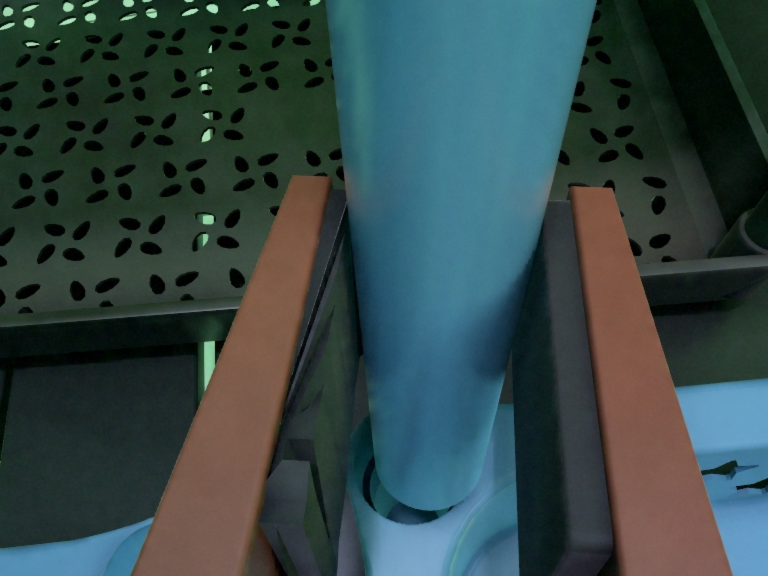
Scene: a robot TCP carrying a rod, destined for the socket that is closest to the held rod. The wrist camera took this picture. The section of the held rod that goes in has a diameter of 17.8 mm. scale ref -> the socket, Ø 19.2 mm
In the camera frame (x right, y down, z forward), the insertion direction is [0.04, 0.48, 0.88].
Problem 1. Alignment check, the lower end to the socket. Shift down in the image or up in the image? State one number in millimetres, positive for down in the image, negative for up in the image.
-0.3
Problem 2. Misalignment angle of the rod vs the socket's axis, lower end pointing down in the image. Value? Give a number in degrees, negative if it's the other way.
12
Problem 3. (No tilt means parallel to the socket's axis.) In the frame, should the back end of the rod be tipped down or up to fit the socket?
down
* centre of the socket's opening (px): (411, 463)
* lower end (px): (428, 461)
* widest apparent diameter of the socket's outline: 116 px
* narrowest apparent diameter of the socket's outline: 113 px
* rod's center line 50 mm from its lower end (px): (441, 251)
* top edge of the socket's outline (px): (410, 408)
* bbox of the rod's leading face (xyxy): [375, 415, 481, 513]
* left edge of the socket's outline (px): (354, 464)
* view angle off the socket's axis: 14°
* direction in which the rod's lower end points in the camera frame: [0.02, 0.65, 0.76]
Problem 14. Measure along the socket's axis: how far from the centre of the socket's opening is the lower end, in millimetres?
Can't tell exactly when looking along the axis: about 0 to 12 mm. A side view would settle it.
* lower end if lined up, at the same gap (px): (411, 459)
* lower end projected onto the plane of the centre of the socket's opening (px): (427, 465)
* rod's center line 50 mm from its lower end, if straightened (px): (437, 336)
